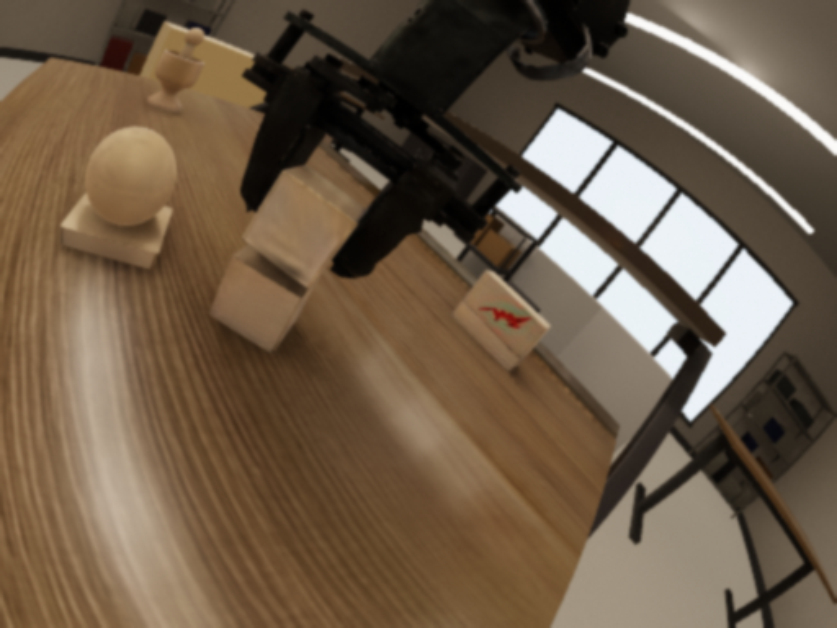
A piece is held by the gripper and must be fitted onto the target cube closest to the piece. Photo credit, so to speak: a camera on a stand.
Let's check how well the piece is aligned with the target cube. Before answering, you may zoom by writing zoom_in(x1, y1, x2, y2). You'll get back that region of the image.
zoom_in(140, 140, 350, 350)
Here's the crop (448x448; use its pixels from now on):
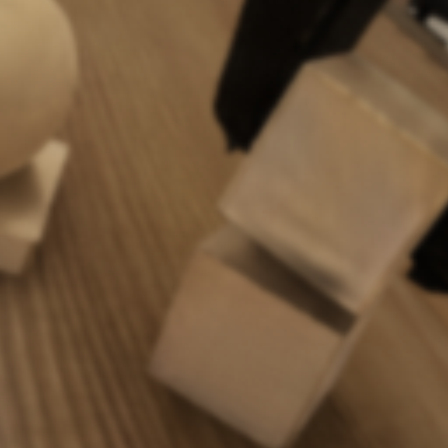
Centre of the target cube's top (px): (300, 261)
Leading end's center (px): (312, 238)
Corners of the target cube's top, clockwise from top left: (194, 244), (264, 197), (392, 276), (345, 338)
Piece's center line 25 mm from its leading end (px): (391, 123)
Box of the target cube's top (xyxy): [194, 197, 392, 338]
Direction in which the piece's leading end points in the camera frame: [-0.63, 0.71, 0.31]
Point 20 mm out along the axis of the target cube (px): (347, 167)
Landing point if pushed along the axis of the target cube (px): (300, 262)
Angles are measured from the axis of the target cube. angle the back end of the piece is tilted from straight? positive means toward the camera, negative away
-3°
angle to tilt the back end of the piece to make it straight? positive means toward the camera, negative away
+3°
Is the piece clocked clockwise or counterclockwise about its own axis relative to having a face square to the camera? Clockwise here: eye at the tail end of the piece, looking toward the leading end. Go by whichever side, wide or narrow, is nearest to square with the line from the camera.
Clockwise
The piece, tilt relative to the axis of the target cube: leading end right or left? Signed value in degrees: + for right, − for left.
-6
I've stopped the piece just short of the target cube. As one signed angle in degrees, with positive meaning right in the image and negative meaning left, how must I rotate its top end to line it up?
-6°
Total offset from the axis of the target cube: 0 mm
